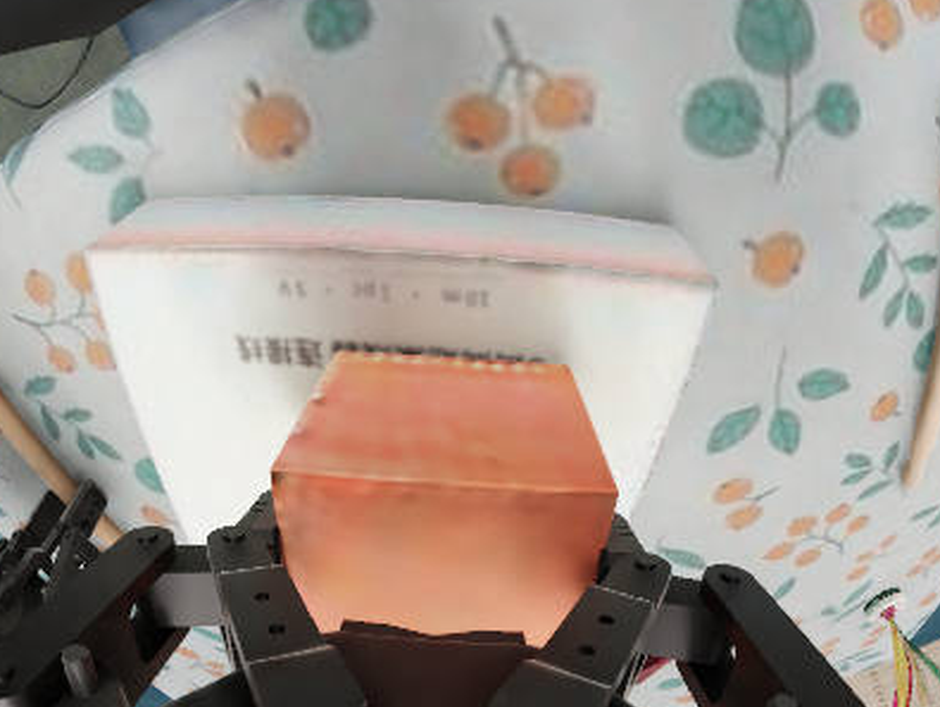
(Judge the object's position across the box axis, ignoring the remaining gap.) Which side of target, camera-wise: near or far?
Near.
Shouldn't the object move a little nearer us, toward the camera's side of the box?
No
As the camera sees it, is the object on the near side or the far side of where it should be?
the near side
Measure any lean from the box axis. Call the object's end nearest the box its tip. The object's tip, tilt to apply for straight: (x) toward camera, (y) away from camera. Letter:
x
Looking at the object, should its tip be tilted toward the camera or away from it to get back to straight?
toward
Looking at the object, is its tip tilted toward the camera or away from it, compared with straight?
away
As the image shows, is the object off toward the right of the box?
Yes
